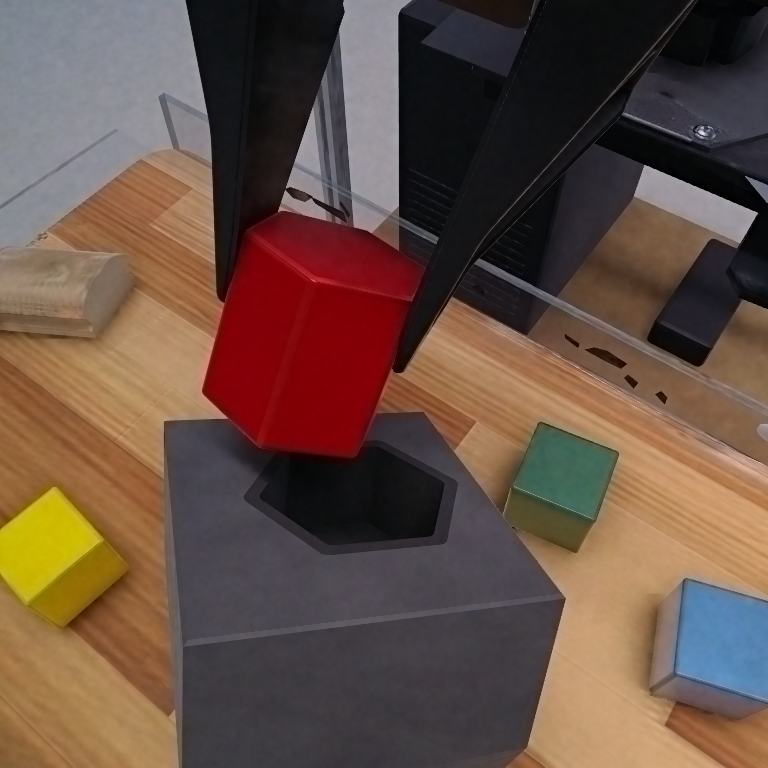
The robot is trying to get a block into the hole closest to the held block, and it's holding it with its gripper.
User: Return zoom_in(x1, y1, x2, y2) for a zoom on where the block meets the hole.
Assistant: zoom_in(70, 200, 530, 660)
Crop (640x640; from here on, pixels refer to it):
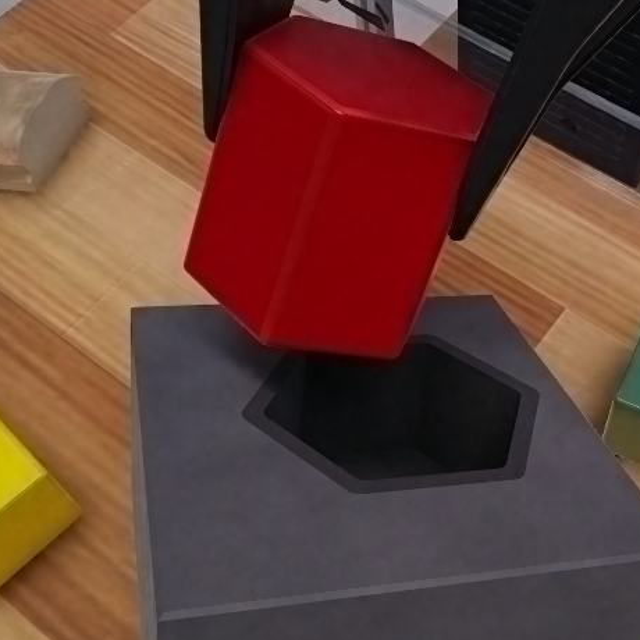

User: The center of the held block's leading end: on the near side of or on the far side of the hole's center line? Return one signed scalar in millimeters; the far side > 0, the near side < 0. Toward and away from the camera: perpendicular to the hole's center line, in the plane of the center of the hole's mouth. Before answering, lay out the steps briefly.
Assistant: Leading end at [309, 288], hole at [398, 403]
Gap along the axis ≈ 16.6 mm
Pushed straight in, it lands at [303, 374]
Its miss has a component of 21.9 px to the far side
Scale that way ≈ 3.04 px/mm
Offset = 21.9 / 3.04 = 7.2 mm
Answer: 7.2

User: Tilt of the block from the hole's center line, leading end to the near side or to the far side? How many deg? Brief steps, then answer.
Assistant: If it were straight, the block would be seen about 64° from end-on
It's seen about 59° from end-on
Its back end leans 64 - 59 = 5° to the near side, so its leading end points to the far side
Answer: Far side, 5°

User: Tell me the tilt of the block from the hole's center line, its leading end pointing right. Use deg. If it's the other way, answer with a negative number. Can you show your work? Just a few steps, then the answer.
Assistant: Leading end at [309, 288]
30 mm back along its center line: [361, 130]
If it were straight, that would be at [321, 116]
The difference has a component of 42.3 px right
At about 6.45 px/mm, that's 42.3 / 6.45 = 6.6 mm
Its back end leans asin(6.6 / 30) = 13° that way, so its leading end points left
Answer: -13

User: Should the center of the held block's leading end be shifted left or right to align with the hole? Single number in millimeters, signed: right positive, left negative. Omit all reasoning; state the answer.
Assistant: 16.7
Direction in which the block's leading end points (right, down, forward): [-0.33, 0.83, 0.45]
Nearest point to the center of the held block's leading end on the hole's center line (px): [408, 316]
